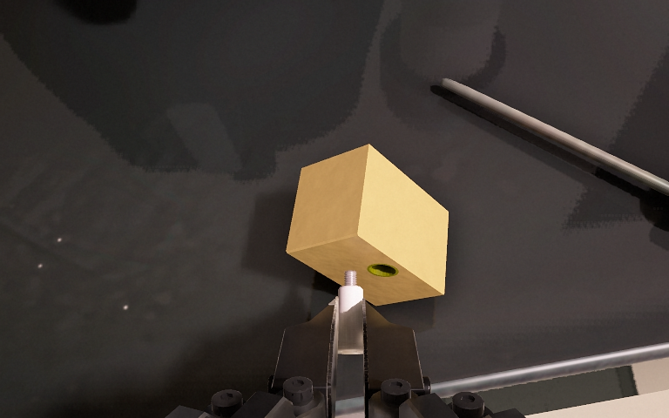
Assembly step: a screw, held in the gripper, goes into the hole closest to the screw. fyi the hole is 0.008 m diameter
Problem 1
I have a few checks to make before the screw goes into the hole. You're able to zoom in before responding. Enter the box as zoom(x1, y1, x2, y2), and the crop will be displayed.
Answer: zoom(270, 200, 430, 360)
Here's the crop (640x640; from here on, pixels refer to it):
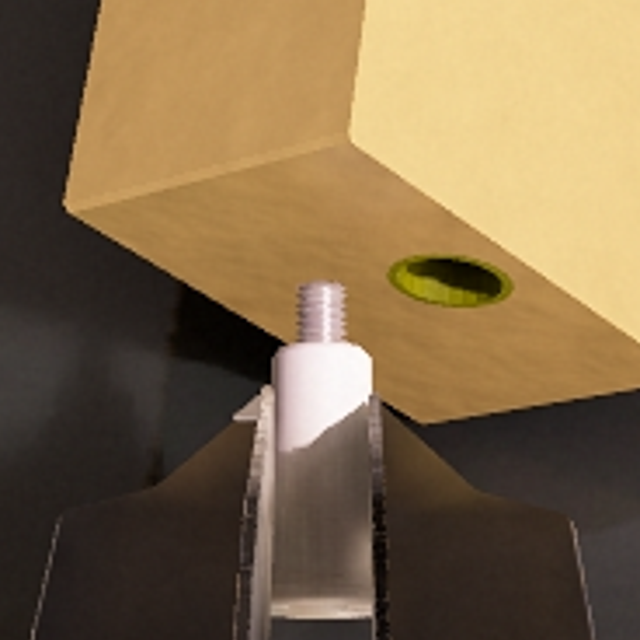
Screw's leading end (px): (321,283)
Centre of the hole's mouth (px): (450,281)
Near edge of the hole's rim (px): (453,259)
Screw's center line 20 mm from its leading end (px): (320,560)
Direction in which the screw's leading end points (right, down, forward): [0.01, -0.95, 0.32]
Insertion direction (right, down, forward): [0.13, -0.87, 0.48]
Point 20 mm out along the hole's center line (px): (423,535)
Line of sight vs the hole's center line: 65.9°
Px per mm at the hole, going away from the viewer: 5.4
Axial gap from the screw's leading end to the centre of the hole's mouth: 4.0 mm
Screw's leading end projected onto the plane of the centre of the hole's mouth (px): (327,234)
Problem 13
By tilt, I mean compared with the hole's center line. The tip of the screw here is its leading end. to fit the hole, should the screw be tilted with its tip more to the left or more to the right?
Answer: right
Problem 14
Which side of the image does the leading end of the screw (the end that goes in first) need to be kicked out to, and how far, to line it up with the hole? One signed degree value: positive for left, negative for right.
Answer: -7.0°
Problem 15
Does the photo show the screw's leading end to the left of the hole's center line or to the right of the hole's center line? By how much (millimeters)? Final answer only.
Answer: Left, 9.5 mm
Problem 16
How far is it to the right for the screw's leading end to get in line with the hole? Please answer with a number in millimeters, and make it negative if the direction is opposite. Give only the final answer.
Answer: 9.5
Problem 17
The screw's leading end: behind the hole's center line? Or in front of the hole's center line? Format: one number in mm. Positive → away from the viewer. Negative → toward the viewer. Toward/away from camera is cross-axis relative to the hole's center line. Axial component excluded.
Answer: -5.7
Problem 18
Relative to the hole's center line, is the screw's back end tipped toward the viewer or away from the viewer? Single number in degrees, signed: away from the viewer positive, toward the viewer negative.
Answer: 10.5
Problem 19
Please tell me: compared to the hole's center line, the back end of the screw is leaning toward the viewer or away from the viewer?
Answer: Away
